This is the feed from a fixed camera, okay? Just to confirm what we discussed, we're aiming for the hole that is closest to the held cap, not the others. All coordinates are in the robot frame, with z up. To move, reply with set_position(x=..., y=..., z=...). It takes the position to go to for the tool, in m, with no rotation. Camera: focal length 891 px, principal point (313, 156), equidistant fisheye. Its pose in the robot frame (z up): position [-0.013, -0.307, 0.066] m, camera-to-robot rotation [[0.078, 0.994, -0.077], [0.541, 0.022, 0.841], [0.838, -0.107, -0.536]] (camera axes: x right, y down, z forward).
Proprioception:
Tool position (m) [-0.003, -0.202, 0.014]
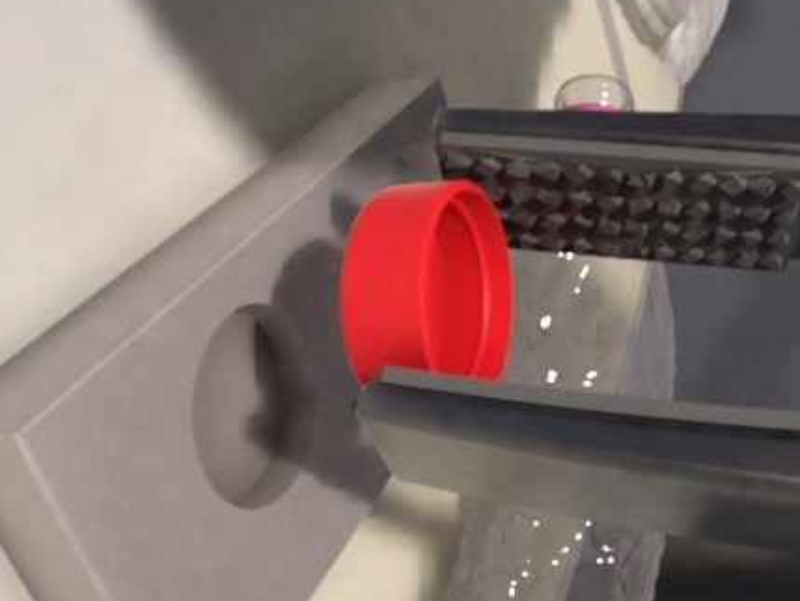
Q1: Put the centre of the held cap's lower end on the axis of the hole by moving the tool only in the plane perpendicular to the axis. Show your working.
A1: Now at [-0.003, -0.202, 0.014]
Move by [0.016, -0.001, 0.000]
x: -0.003 + 0.016 = 0.013
y: -0.202 - 0.001 = -0.203
z: 0.014 + 0.000 = 0.014
Final answer: set_position(x=0.013, y=-0.203, z=0.014)
